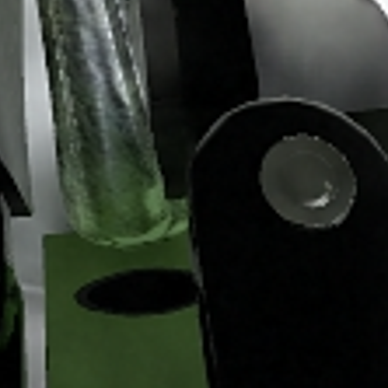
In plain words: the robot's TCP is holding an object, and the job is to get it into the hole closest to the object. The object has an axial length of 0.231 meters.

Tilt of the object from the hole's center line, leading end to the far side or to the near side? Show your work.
If it were straight, the object would be seen about 21° from end-on
It's seen about 24° from end-on
Its tail end leans 24 - 21 = 3° to the far side, so its leading end points to the near side
So: near side

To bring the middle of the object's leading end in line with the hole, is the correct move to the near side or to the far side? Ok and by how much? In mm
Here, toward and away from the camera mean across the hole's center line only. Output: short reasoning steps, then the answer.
Leading end at (137, 242), hole at (148, 291)
Gap along the axis ≈ 15.9 mm
Pushed straight in, it lands at (142, 274)
Its miss has a component of 17.6 px to the far side
Scale that way ≈ 5.6 px/mm
Offset = 17.6 / 5.6 = 3.1 mm
So: 3.1 mm to the near side

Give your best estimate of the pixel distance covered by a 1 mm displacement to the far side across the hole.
5.7

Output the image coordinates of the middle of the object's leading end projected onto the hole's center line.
(143, 260)

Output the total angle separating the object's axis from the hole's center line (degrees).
3
